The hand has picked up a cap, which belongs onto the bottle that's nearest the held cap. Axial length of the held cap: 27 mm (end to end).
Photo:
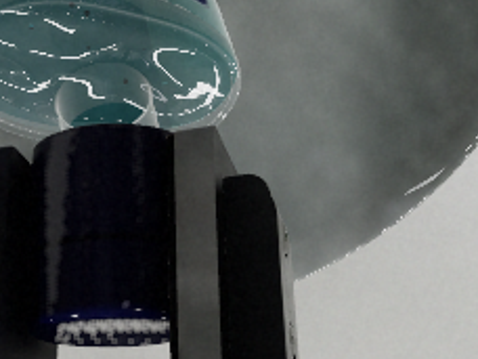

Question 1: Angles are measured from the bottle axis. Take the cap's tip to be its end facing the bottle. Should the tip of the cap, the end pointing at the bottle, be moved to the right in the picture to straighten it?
No
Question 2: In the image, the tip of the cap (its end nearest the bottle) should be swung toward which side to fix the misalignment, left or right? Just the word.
left
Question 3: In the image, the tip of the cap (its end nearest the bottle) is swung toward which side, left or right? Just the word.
right
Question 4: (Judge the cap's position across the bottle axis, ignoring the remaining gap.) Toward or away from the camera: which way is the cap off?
Toward the camera
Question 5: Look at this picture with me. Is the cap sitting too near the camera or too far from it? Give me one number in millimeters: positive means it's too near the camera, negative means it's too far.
+2.4 mm
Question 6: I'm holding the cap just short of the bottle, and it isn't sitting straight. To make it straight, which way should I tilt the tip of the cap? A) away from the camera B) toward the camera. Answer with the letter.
A
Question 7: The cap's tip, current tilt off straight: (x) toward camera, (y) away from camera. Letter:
x
